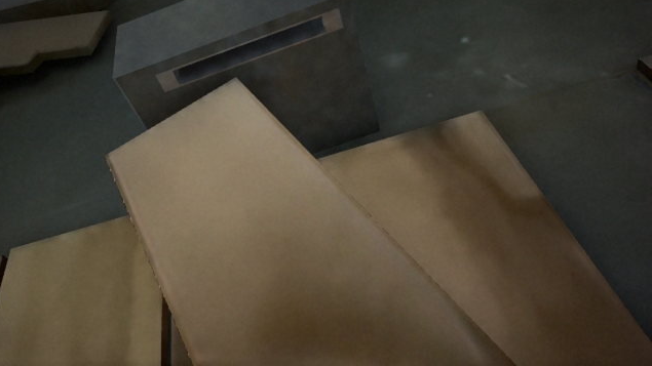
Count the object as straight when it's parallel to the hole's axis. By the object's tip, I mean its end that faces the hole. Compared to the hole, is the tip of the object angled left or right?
Left.
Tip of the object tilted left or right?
Left
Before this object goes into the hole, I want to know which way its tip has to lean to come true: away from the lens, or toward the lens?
Toward the lens
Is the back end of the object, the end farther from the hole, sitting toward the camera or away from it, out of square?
Toward the camera
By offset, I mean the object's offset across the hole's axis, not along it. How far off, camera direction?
17.6 mm too far from the camera.
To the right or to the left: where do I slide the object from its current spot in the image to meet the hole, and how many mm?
To the right, 29.8 mm
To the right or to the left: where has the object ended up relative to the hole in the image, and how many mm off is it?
To the left, 29.8 mm
